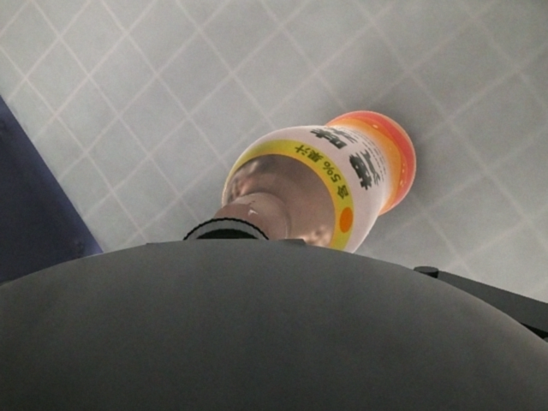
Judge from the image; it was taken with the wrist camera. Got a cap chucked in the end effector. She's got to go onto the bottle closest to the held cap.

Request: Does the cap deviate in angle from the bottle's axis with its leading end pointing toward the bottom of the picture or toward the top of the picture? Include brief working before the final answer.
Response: Leading end at (226, 267)
10 mm back along its center line: (226, 276)
If it were straight, that would be at (210, 278)
The difference has a component of 3.1 px toward the top of the picture
At about 3.39 px/mm, that's 3.1 / 3.39 = 0.9 mm
Its back end leans asin(0.9 / 10) = 5° that way, so its leading end points toward the bottom of the picture
Answer: down
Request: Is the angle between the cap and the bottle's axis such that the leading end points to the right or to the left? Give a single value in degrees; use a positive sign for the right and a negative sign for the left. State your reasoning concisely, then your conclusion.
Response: Leading end at (226, 267)
10 mm back along its center line: (226, 276)
If it were straight, that would be at (210, 278)
The difference has a component of 14.6 px to the right
At about 3.23 px/mm, that's 14.6 / 3.23 = 4.5 mm
Its back end leans asin(4.5 / 10) = 27° that way, so its leading end points to the left
Answer: -27
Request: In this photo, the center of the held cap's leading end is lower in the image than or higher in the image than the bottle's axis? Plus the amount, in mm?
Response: 3.4 mm higher
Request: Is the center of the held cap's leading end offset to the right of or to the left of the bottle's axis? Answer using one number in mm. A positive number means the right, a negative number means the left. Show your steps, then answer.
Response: Leading end at (226, 267), bottle at (240, 236)
Gap along the axis ≈ 41.4 mm
Pushed straight on, it lands at (279, 231)
Its miss has a component of 39.2 px to the right
Scale that way ≈ 2.57 px/mm
Offset = 39.2 / 2.57 = 15.3 mm
Answer: 15.3
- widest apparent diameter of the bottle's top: 68 px
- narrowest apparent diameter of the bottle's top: 59 px
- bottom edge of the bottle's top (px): (240, 269)
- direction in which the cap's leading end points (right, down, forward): [-0.08, -0.14, 0.99]
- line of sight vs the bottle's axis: 30°
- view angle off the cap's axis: 14°
